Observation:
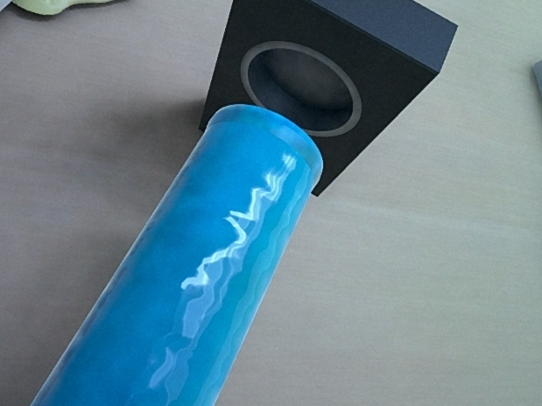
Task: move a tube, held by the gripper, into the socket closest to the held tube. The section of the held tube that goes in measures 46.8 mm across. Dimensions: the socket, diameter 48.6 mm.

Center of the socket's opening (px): [298, 92]
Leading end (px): [266, 145]
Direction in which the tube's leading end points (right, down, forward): [0.42, -0.76, 0.50]
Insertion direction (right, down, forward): [0.45, -0.77, 0.46]
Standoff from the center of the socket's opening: 35 mm
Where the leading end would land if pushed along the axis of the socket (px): [302, 82]
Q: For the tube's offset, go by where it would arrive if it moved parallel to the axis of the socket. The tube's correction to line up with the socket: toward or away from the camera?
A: Away
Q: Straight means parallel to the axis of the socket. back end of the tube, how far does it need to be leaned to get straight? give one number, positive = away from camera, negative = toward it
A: +2°
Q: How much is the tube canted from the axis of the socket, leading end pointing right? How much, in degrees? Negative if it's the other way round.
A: -1
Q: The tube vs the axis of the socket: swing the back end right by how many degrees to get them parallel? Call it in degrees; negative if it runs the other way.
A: -1
